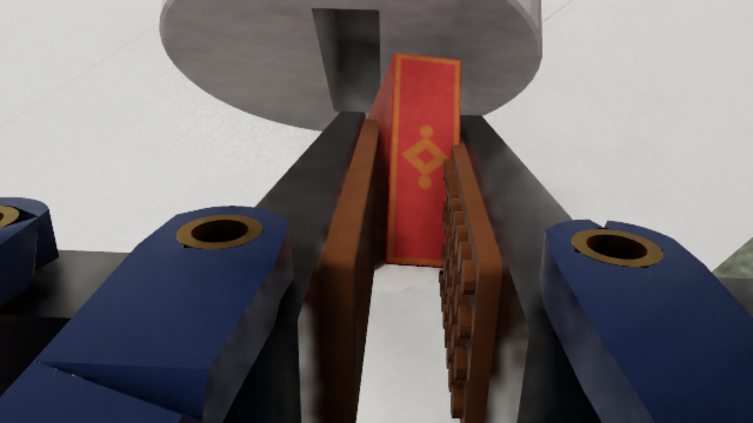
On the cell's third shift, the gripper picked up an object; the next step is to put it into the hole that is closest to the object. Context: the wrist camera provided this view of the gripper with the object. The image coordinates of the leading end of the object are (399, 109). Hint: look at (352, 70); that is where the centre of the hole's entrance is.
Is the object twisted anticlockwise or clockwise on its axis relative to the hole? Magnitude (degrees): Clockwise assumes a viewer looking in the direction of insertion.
Clockwise, 10 degrees
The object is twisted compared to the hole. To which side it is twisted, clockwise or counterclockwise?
Clockwise
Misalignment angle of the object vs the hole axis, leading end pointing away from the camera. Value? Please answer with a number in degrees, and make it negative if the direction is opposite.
-1
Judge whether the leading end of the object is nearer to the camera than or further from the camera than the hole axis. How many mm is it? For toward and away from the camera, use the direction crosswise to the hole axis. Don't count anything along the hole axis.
Nearer, 10 mm
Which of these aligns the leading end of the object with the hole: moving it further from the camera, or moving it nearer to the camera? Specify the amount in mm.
Further, 10 mm
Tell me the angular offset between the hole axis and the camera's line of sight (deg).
63 degrees
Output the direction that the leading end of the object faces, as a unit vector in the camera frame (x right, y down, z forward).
[0.05, -0.97, 0.22]
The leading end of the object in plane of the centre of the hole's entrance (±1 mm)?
No
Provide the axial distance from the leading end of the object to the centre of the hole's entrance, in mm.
13 mm
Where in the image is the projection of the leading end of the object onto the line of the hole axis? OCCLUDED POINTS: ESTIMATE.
(349, 127)
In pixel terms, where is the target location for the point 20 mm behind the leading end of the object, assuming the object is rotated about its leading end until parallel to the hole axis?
(395, 214)
